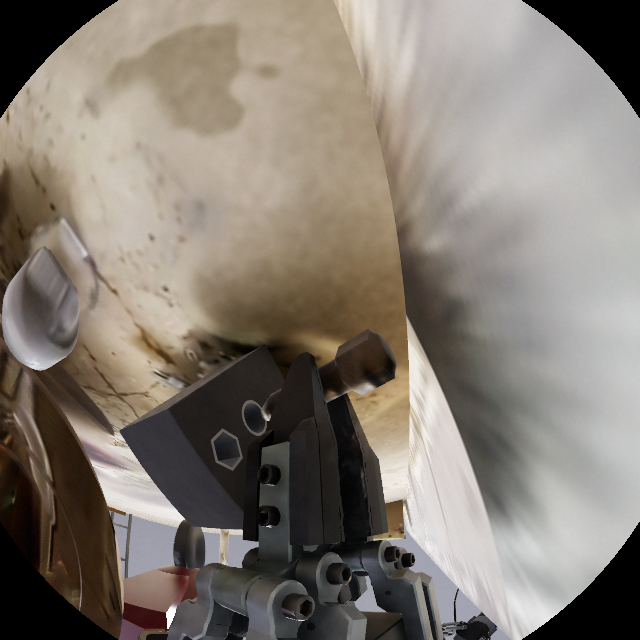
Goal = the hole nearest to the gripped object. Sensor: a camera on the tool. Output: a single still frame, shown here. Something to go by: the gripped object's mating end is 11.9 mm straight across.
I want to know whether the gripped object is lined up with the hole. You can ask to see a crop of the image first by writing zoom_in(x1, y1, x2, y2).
zoom_in(210, 340, 380, 510)
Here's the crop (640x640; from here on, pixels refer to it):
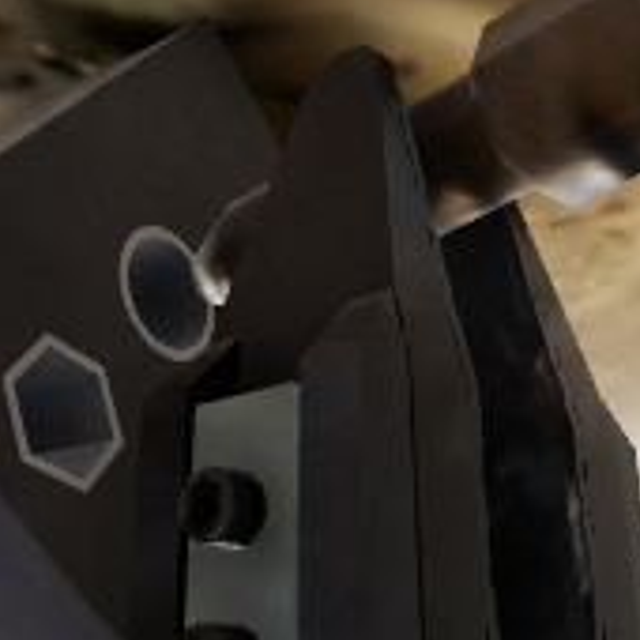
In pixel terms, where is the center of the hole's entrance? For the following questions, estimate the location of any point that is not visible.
(169, 293)
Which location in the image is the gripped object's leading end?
(208, 280)
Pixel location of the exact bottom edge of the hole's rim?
(190, 348)
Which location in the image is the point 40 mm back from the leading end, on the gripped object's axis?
(528, 115)
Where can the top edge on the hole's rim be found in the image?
(148, 237)
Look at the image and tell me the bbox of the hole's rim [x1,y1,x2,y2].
[127, 237, 207, 350]
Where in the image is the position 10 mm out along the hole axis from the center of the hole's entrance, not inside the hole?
(235, 270)
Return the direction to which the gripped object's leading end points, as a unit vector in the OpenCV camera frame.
[-0.79, 0.52, 0.33]
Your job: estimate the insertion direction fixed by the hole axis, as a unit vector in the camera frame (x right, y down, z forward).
[-0.86, 0.44, 0.28]
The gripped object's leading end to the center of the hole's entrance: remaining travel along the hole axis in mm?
10.5 mm
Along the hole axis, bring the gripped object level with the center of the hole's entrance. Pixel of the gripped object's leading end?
(136, 304)
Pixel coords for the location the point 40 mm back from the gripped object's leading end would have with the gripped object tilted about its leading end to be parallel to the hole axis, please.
(555, 146)
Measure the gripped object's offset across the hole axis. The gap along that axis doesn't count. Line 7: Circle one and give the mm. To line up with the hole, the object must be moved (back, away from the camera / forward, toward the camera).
Back, away from the camera, 6.4 mm
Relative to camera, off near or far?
Near
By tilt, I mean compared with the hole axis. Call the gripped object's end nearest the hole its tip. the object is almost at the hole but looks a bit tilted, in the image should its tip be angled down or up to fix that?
its tip should be angled up.
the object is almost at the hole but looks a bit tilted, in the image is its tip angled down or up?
its tip is angled down.
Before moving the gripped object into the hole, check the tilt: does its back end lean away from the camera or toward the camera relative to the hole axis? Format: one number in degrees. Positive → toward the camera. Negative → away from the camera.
5
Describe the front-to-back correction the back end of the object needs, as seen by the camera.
Leaning away from the camera
